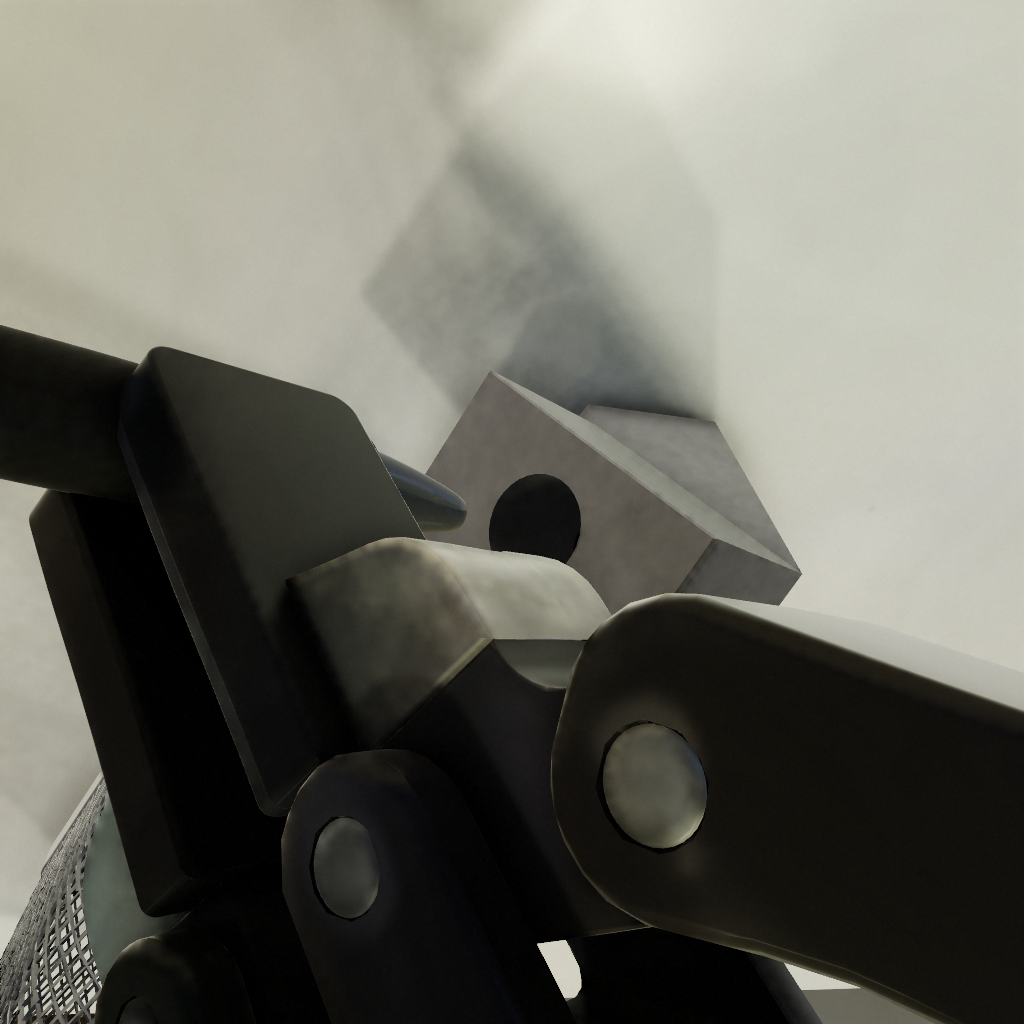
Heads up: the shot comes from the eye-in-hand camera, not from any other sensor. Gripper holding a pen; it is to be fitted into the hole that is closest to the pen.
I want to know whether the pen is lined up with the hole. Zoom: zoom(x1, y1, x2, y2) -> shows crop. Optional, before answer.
zoom(250, 360, 750, 860)
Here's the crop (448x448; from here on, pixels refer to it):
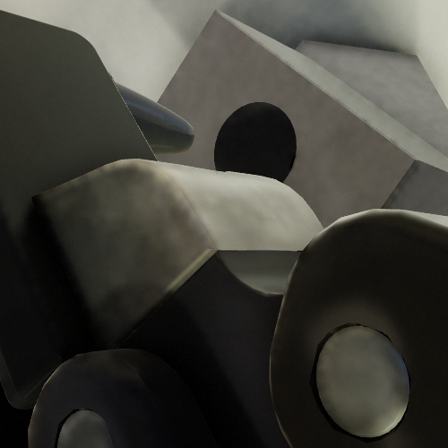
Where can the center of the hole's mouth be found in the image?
x=253, y=149
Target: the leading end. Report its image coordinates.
x=184, y=137
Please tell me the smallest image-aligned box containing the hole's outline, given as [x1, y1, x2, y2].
[214, 102, 296, 198]
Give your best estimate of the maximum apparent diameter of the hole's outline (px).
98 px
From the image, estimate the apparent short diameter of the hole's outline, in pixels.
80 px
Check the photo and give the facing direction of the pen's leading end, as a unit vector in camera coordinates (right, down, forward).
[0.62, 0.18, 0.76]
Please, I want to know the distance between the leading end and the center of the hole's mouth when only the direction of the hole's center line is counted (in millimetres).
32.1 mm
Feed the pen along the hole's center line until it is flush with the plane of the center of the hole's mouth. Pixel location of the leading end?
x=307, y=174
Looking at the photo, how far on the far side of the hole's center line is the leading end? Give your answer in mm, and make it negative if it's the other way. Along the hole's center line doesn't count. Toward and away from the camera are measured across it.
-11.3
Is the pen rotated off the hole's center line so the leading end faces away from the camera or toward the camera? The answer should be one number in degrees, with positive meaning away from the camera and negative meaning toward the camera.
-4
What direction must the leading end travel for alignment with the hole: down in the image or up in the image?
up
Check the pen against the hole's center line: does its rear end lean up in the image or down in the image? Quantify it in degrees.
down, 2 degrees
